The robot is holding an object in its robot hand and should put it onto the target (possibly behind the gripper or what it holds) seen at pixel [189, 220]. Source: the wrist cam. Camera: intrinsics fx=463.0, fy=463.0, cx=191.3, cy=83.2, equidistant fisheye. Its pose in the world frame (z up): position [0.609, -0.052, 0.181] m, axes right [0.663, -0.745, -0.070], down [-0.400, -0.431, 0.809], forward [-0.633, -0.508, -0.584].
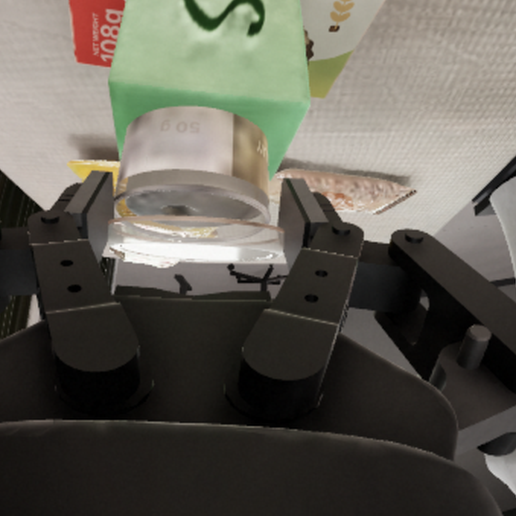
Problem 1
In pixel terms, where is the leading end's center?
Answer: (196, 231)
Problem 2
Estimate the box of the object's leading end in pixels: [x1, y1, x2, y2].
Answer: [106, 214, 287, 243]
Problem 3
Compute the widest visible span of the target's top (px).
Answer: 162
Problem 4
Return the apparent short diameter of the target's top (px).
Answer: 52
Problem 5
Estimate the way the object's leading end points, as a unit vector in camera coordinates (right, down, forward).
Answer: [0.06, -0.89, 0.45]
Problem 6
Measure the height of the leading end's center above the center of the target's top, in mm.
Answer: 6.0
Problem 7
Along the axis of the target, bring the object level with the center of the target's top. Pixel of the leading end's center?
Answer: (197, 216)
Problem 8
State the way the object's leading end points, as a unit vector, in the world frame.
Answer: [0.11, 0.11, -0.99]
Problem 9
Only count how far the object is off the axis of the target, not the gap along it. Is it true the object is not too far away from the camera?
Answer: Yes
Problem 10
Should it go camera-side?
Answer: No.
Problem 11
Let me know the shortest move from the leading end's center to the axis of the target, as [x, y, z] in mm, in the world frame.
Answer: [-6.1, -1.6, 0.0]
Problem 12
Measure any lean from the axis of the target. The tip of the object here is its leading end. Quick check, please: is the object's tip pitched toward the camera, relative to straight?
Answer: Yes
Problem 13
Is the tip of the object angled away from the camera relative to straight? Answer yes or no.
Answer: no
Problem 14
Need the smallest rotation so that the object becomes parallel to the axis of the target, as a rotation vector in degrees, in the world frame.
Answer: [-6, 6, 0]
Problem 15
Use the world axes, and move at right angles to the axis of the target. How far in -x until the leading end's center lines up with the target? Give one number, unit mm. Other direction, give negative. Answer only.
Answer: 6.1
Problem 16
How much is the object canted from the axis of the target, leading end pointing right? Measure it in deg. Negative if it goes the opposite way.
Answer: -1
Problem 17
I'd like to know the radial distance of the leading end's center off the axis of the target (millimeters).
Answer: 6.3
